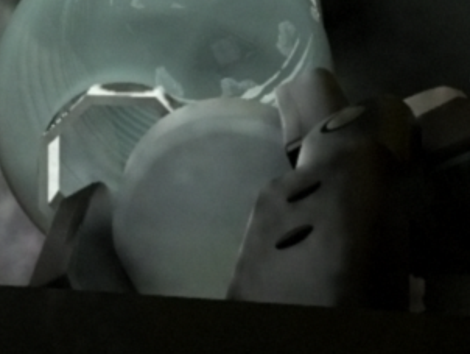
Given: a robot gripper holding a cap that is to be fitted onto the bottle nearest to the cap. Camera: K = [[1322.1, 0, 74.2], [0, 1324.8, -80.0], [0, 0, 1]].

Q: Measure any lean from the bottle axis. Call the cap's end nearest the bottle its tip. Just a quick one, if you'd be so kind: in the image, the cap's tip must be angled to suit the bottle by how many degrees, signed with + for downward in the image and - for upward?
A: +3°

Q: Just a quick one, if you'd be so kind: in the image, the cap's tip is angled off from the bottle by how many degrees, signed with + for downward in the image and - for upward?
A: -3°

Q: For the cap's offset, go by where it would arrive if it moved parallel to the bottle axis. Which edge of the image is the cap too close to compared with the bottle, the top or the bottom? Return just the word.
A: bottom

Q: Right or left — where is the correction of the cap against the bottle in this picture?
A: Left

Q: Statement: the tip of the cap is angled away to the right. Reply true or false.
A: false

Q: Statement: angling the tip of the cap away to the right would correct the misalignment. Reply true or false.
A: true
